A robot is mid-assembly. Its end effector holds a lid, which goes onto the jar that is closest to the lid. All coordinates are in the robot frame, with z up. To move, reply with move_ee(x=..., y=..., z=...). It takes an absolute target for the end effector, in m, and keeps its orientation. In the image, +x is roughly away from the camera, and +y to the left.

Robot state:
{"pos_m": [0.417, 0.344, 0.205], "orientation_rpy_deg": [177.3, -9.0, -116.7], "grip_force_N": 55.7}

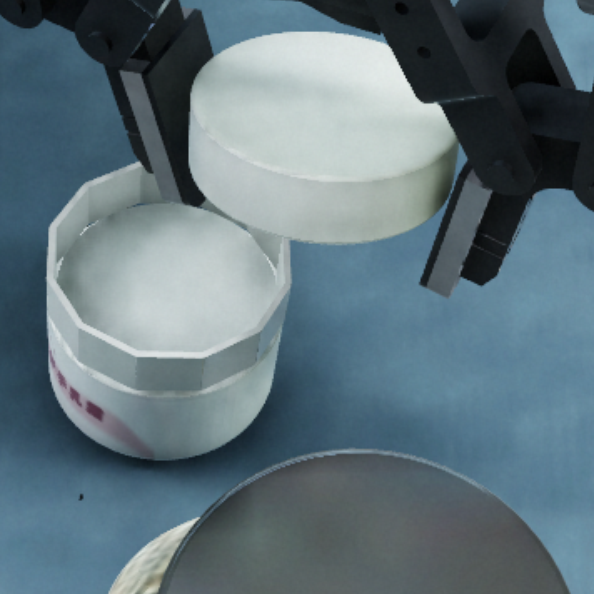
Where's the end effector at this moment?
[0.417, 0.344, 0.205]
